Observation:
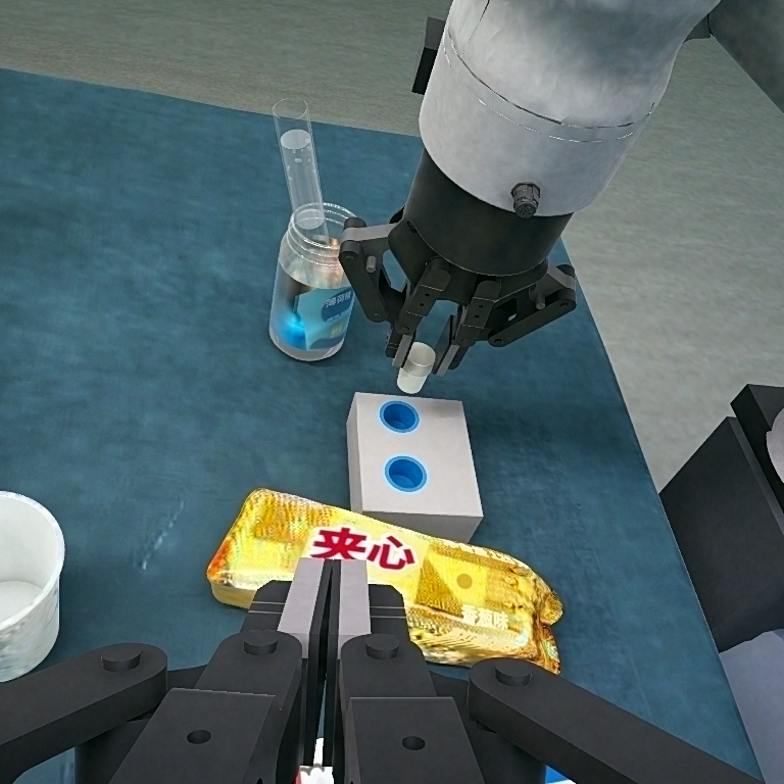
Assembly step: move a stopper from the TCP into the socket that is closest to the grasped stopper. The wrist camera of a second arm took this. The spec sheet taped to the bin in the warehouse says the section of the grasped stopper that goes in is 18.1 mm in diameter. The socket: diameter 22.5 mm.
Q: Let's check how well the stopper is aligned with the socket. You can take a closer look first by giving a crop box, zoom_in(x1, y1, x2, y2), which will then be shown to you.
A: zoom_in(330, 320, 450, 440)
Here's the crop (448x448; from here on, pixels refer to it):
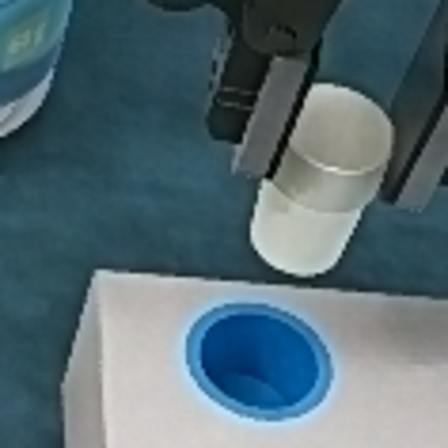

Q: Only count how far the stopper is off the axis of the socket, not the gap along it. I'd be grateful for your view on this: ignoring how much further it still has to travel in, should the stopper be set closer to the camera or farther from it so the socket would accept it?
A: closer

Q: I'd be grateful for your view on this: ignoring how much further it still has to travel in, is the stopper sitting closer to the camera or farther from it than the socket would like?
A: farther

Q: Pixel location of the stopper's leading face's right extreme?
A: (339, 258)

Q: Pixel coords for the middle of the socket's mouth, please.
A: (259, 360)

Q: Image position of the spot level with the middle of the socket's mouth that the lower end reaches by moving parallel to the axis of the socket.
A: (257, 346)

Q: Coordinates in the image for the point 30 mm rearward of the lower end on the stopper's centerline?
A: (337, 126)

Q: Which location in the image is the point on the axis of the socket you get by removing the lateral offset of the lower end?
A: (296, 256)

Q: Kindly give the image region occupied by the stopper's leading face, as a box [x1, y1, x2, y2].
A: [249, 207, 340, 277]

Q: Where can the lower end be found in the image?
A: (295, 242)
